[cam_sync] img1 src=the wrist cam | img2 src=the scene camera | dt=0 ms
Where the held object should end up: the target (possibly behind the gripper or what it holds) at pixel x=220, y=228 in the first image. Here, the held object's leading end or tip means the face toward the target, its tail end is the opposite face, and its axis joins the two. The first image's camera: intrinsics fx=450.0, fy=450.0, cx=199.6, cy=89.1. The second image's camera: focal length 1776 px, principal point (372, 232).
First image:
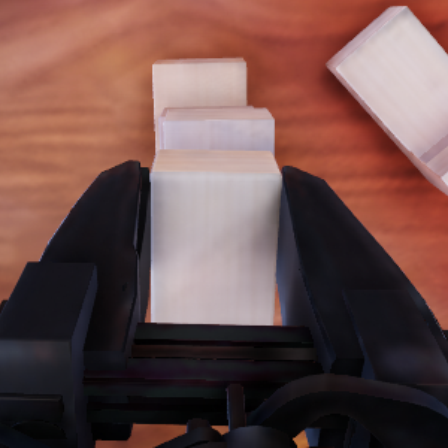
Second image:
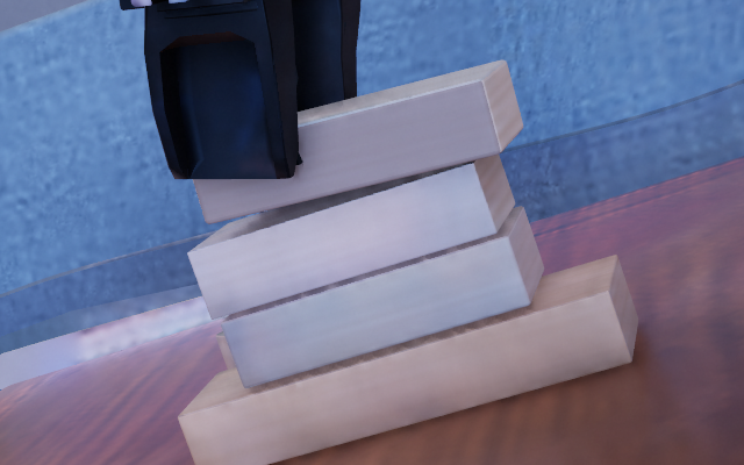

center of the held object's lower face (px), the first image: (212, 255)
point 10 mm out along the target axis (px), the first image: (221, 247)
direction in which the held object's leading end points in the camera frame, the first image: [0.01, -0.23, 0.97]
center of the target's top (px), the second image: (342, 193)
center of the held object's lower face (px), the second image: (367, 176)
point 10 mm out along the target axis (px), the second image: (326, 147)
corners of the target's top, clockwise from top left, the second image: (184, 253), (225, 221), (495, 136), (474, 162)
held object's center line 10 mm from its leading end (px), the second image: (354, 128)
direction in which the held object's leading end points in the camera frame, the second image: [0.27, 0.95, 0.16]
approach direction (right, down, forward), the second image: [0.33, 0.93, 0.15]
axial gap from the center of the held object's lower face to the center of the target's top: 2 mm
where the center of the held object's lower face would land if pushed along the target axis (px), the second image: (371, 186)
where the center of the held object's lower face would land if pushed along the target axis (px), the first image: (212, 251)

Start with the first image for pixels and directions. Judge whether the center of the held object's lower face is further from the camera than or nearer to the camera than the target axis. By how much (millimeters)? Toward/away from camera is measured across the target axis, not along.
7 mm further

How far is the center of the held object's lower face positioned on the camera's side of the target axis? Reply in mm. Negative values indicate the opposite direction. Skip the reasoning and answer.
-7

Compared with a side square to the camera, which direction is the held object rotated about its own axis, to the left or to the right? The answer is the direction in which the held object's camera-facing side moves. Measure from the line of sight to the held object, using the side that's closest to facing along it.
right

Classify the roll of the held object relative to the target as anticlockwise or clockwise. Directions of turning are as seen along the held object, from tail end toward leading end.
clockwise

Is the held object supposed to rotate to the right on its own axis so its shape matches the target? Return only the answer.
no

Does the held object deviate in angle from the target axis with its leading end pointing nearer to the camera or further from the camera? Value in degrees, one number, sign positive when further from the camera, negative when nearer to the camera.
-4

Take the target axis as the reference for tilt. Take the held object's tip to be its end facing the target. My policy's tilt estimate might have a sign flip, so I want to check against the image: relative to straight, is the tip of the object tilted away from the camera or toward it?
The tip is tilted toward the camera.
